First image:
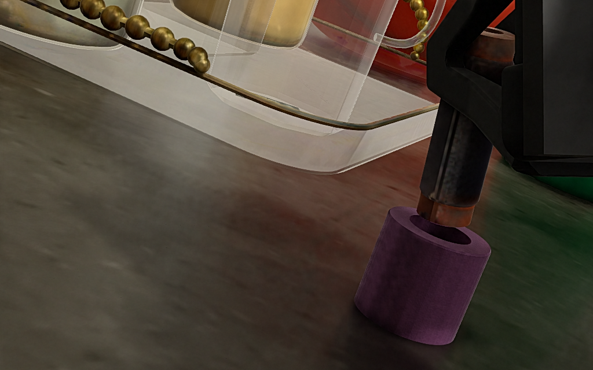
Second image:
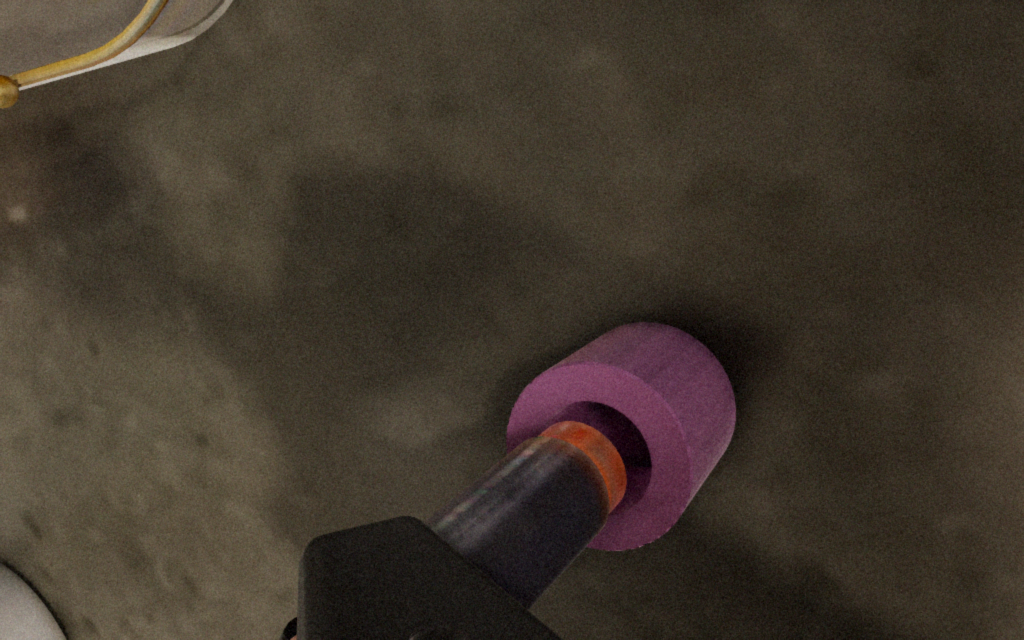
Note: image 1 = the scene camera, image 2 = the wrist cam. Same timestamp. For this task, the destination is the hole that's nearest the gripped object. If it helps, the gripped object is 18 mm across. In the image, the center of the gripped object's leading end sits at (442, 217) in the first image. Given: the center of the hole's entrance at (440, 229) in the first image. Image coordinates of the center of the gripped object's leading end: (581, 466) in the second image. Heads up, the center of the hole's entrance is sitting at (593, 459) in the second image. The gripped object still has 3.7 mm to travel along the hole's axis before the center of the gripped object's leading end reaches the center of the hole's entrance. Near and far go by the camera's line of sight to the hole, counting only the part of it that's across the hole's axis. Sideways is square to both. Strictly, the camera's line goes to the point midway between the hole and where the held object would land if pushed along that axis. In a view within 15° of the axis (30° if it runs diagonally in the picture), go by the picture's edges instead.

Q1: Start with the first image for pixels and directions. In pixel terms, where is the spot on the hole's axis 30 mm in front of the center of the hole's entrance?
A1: (477, 138)
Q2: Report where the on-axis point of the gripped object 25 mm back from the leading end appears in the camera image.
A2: (462, 139)
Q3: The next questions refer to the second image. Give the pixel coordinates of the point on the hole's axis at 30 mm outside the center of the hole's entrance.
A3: (511, 537)
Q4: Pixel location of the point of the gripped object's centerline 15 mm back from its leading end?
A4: (533, 512)
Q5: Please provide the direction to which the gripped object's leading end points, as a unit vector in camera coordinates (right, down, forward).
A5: [0.54, -0.32, 0.78]
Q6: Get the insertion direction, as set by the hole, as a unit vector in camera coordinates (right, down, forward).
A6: [0.45, -0.21, 0.87]
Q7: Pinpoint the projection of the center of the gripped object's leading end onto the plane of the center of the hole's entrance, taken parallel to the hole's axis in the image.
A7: (590, 458)
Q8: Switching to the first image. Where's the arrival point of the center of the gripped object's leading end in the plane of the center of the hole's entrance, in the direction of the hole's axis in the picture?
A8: (438, 228)
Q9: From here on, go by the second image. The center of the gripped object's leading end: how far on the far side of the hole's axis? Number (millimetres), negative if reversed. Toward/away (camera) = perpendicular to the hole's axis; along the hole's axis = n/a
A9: 0.4
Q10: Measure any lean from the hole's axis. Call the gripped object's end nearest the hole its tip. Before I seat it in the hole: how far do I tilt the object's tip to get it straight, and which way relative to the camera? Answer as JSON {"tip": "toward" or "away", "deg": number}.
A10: {"tip": "away", "deg": 9}
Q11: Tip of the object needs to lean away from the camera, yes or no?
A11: Yes
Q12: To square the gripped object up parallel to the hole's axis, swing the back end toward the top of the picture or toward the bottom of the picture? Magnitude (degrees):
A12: 0 degrees
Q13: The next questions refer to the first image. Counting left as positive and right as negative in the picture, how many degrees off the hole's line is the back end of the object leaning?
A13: 8°
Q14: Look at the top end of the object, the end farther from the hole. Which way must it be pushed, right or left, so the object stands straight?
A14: Right
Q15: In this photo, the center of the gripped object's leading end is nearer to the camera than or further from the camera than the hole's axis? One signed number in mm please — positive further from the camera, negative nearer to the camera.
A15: 0.2
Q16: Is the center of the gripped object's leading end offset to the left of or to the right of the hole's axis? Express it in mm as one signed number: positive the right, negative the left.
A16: -0.6
